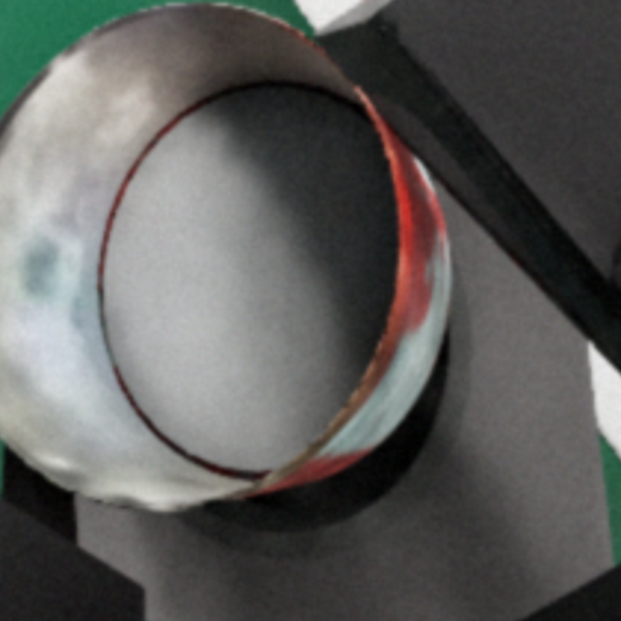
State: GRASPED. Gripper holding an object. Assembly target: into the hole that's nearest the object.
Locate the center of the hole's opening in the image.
(256, 308)
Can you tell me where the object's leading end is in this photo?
(248, 252)
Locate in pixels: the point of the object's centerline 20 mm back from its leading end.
(200, 234)
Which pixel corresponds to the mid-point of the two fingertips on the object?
(175, 196)
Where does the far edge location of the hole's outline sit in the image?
(117, 259)
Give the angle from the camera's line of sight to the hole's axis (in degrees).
22
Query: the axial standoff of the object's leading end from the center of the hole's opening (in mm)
16.2
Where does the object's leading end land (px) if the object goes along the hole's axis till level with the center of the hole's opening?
(273, 263)
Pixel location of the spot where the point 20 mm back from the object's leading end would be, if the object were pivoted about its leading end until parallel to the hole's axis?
(209, 236)
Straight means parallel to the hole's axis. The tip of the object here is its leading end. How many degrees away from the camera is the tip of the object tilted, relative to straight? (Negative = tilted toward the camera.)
-6°
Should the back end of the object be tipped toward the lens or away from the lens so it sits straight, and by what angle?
Toward the lens, 6°
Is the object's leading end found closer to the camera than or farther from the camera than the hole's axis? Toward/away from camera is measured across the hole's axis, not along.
closer
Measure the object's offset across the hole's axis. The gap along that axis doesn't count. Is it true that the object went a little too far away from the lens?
No
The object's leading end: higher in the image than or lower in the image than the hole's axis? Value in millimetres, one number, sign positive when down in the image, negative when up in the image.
-10.9
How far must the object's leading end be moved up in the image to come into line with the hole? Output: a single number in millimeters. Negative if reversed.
-10.9
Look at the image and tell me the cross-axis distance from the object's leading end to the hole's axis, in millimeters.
10.9
